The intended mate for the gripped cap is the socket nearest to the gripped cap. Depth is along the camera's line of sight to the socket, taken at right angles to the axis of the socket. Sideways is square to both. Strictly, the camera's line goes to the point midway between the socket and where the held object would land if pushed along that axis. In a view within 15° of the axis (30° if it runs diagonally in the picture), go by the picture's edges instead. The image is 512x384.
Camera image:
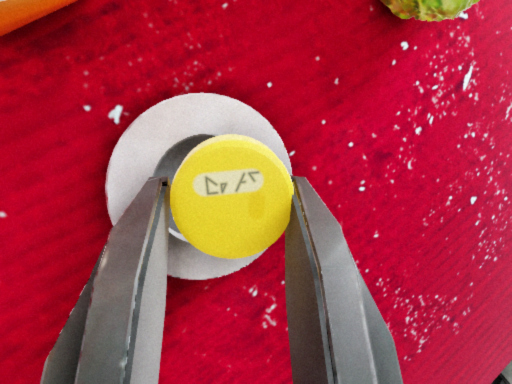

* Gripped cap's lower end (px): (232, 190)
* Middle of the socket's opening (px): (209, 190)
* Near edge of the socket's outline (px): (158, 162)
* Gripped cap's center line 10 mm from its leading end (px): (233, 201)
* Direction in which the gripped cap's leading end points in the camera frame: [-0.10, -0.26, 0.96]
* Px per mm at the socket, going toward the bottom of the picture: 3.5
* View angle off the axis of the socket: 15°
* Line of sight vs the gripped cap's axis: 15°
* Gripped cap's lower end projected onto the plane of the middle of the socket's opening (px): (227, 188)

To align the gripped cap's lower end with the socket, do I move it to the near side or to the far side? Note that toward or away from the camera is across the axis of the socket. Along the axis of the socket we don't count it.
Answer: Near side

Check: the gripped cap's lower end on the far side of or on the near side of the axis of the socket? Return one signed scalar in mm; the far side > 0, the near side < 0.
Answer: 4.5

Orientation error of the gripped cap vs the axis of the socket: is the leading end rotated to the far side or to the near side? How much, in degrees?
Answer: Far side, 10°

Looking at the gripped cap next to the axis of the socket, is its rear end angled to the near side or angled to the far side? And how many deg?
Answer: Near side, 10°

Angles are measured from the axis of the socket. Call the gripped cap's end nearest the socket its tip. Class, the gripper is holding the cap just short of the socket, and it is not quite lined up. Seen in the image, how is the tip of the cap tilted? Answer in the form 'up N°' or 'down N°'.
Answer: up 13°
